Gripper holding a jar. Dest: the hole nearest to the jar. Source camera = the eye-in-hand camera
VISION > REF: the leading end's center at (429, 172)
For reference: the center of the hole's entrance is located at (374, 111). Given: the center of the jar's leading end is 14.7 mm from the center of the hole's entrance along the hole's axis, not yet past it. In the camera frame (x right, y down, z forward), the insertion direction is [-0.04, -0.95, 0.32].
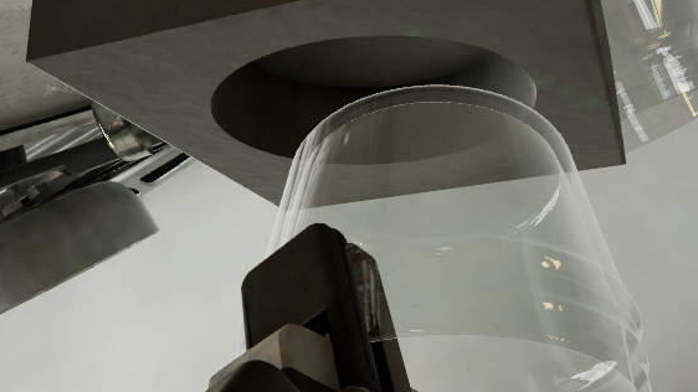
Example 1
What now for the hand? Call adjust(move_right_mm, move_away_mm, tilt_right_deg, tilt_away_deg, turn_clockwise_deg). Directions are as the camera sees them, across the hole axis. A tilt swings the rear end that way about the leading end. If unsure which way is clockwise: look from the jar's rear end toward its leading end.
adjust(-12.9, -5.6, 1, 19, 0)
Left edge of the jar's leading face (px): (296, 177)
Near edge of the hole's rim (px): (364, 35)
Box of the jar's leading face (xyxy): [296, 80, 564, 244]
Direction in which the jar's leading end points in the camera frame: [0.00, -0.79, 0.61]
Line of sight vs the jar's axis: 53°
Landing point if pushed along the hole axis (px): (425, 117)
